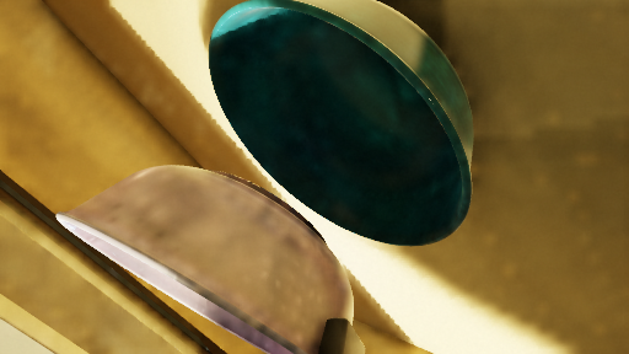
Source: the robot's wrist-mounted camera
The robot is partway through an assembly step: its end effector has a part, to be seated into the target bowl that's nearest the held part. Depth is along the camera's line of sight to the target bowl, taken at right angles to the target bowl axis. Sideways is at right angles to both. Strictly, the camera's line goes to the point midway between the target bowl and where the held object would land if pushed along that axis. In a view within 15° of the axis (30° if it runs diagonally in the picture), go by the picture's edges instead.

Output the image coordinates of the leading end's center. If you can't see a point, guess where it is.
(260, 220)
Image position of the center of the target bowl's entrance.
(320, 148)
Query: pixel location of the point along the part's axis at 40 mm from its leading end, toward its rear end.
(205, 306)
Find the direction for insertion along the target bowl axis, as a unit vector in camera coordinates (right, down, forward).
[0.57, -0.69, 0.45]
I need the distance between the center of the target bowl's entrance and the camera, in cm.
14.2 cm
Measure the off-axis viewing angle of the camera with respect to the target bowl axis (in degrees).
59 deg
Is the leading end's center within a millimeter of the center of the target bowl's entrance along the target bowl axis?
no
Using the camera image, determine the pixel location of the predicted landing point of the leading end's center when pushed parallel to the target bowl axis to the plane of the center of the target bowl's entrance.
(302, 172)
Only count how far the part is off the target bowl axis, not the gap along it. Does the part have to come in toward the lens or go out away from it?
in
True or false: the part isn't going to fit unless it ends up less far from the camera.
True
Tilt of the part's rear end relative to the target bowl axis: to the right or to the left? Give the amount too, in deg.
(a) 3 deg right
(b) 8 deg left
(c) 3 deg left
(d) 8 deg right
d
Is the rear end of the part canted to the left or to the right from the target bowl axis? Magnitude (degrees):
right, 8 deg
